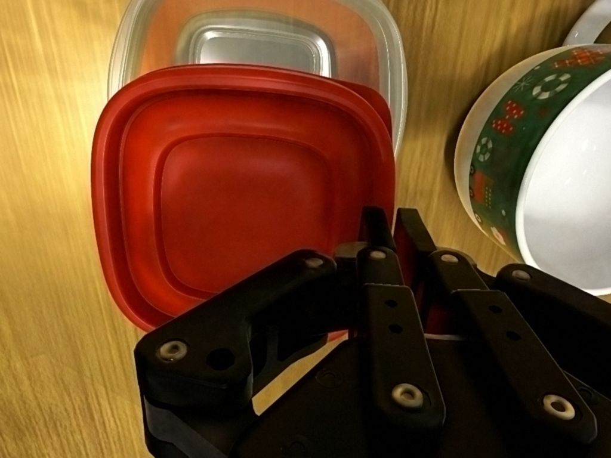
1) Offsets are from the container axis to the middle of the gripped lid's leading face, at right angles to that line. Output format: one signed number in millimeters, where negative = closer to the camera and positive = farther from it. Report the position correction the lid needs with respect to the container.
-28

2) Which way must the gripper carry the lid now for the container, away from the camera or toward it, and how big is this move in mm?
Toward the camera, 28 mm.

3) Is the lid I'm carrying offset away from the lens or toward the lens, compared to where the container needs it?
It's offset away from the lens.

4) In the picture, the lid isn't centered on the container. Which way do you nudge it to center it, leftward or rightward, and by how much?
Rightward, 16 mm

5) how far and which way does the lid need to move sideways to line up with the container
16 mm right

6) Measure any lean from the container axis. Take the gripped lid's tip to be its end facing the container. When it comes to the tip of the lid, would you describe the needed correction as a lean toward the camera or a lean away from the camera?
Toward

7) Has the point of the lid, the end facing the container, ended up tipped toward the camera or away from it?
Away from it

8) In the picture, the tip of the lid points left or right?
right

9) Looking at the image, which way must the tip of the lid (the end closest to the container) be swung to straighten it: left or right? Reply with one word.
left

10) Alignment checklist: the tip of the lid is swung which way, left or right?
right
